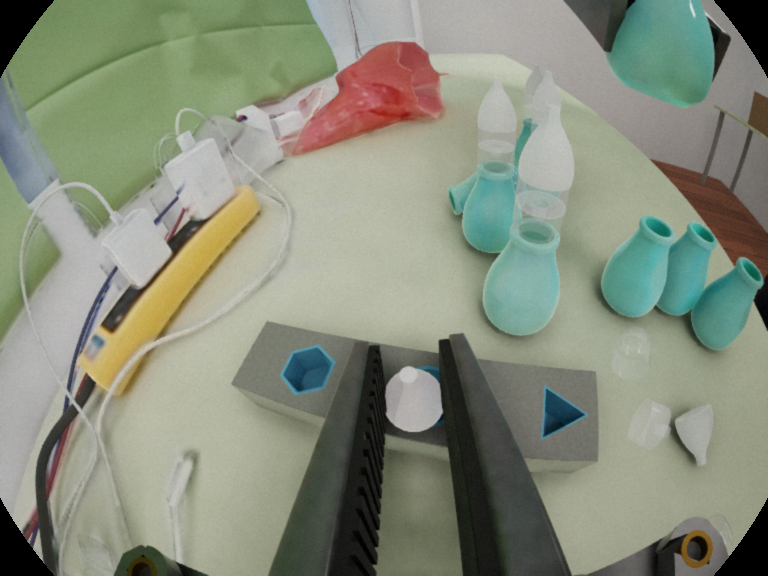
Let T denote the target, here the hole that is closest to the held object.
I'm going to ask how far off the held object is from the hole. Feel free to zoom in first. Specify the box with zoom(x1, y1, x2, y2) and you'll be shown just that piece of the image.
zoom(360, 330, 500, 470)
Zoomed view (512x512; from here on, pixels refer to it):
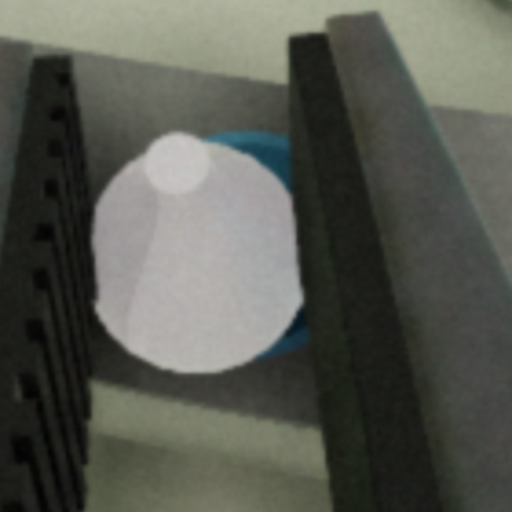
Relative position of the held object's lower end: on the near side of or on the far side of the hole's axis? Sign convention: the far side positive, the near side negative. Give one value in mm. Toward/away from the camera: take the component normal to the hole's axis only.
-4
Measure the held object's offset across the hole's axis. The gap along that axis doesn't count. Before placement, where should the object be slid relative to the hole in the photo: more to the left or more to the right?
It should be slid more to the right.
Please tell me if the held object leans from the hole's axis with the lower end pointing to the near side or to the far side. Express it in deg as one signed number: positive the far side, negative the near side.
4
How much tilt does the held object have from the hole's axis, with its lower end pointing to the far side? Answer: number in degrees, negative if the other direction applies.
4
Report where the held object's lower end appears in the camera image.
(199, 270)
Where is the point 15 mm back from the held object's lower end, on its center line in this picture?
(188, 215)
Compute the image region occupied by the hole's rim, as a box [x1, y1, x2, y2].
[131, 143, 354, 346]
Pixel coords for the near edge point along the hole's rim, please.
(256, 345)
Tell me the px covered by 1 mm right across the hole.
10.7
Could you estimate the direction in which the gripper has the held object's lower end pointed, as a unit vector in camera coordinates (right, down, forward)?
[0.15, 0.63, 0.76]
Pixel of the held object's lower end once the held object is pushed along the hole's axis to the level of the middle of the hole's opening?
(201, 281)
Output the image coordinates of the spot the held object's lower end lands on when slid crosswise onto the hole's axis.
(241, 229)
